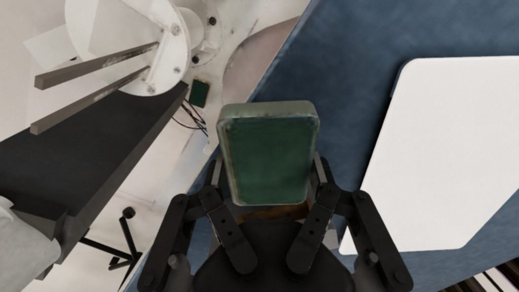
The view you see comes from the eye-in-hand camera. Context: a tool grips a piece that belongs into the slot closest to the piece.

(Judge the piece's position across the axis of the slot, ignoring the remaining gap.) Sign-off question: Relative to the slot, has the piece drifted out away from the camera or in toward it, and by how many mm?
Out away from the camera, 9.5 mm

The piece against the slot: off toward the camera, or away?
away

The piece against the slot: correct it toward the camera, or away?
toward the camera

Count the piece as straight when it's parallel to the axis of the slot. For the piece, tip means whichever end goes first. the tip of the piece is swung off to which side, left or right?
left

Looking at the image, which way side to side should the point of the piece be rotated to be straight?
Right

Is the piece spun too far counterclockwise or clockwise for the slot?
Clockwise

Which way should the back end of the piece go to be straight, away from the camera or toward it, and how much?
Away from the camera, 12 degrees.

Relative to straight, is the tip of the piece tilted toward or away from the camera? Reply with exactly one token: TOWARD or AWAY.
AWAY

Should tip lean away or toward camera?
toward
